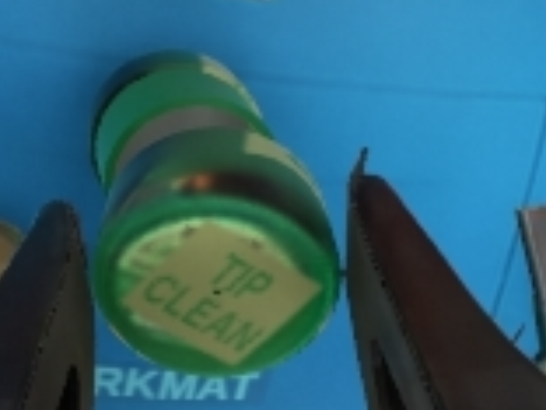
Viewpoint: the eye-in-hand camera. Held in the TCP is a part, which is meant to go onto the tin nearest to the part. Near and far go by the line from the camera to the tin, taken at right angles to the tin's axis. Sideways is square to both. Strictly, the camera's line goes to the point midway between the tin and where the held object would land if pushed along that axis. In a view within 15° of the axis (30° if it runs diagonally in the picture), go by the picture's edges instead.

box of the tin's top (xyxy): [103, 96, 282, 257]
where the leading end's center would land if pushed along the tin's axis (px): [200, 195]
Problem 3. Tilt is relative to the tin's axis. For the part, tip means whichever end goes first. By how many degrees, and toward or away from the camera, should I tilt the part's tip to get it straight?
4.3 degrees, toward the camera.
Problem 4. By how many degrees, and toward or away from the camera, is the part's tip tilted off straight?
4.3 degrees, away from the camera.
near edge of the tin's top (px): [159, 104]
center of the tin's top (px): [194, 180]
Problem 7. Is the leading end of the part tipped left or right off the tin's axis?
right
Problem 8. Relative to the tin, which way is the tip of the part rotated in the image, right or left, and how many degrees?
Right, 10.8 degrees
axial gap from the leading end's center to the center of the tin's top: 1.02 cm
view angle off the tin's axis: 26.8°
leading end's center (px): [215, 226]
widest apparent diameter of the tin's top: 181 px
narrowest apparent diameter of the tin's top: 158 px
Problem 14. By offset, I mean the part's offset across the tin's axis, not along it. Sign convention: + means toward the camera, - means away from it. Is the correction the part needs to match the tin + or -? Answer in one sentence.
The correction is +.
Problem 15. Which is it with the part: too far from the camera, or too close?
Too far from the camera, 2.7 mm.
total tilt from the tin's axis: 11.6°
